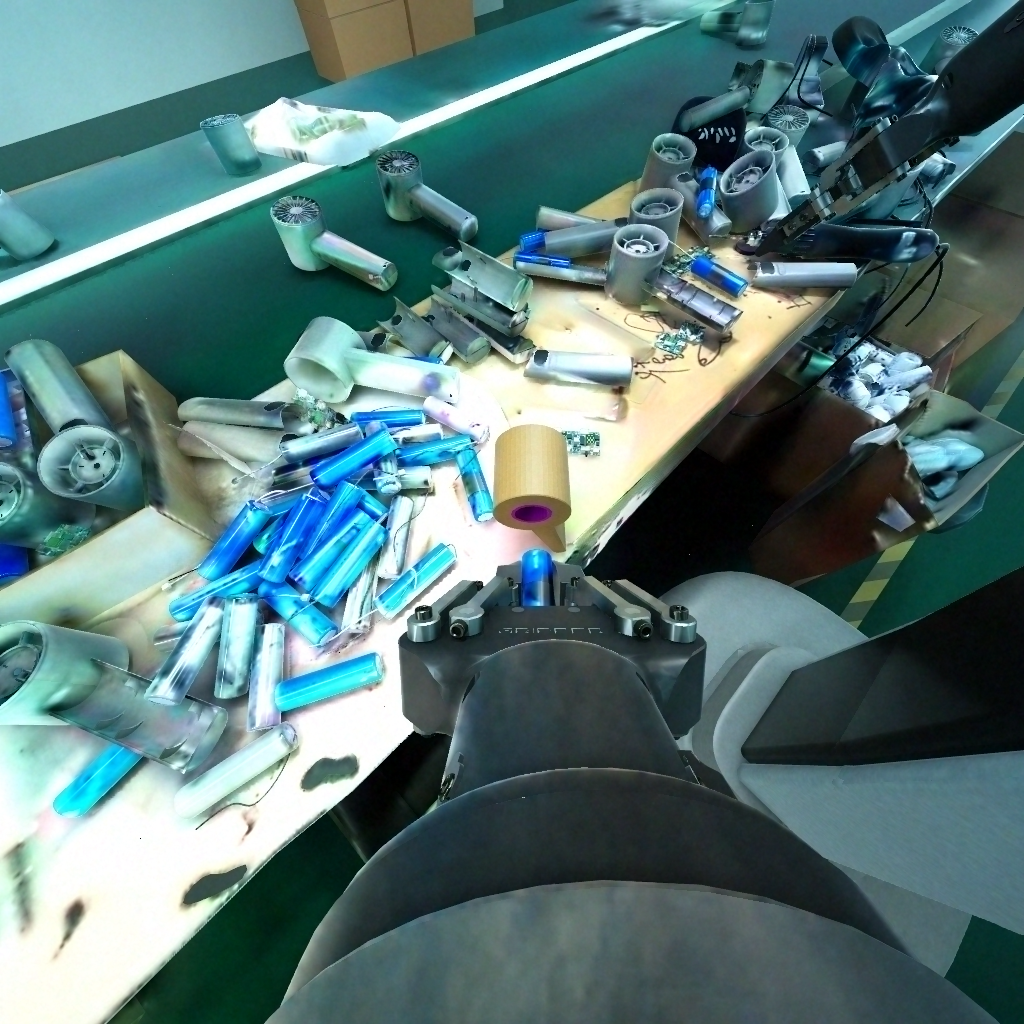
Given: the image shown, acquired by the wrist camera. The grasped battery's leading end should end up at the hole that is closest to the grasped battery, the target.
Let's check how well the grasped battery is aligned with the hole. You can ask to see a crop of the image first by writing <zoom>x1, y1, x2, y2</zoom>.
<zoom>450, 480, 590, 620</zoom>
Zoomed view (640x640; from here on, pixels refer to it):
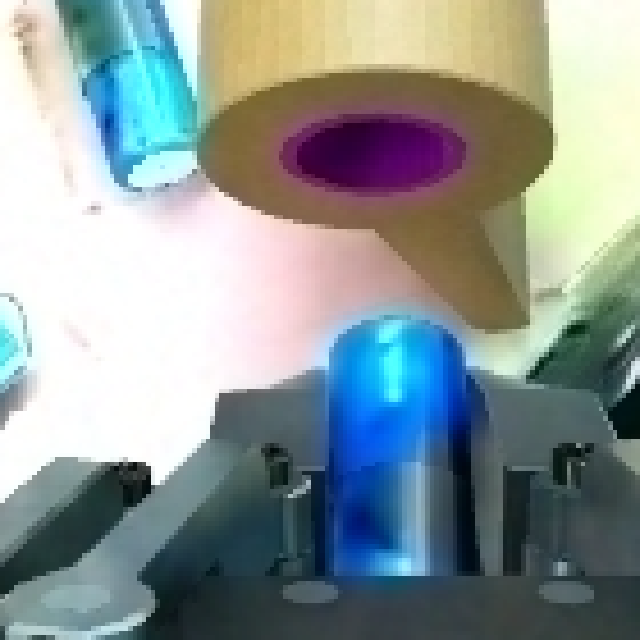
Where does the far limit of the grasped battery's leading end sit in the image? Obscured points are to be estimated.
(396, 391)
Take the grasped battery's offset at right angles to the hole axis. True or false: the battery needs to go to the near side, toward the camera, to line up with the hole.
True
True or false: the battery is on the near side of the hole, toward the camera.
False
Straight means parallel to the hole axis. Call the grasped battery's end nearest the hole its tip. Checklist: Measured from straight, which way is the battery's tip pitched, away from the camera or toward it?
The tip is pitched 14.6° away from the camera.
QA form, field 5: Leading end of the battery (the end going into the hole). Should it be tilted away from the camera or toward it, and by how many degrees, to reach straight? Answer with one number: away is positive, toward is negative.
-14.6°
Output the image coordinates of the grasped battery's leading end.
(395, 353)
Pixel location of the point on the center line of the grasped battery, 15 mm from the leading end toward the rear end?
(398, 452)
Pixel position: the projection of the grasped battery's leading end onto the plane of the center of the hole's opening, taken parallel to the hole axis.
(391, 167)
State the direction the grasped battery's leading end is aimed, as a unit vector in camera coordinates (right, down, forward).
[0.02, -0.75, 0.66]
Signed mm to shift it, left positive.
2.4 mm
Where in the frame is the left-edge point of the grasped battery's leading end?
(326, 354)
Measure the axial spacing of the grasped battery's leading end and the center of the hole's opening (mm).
27.1
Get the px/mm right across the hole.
7.4
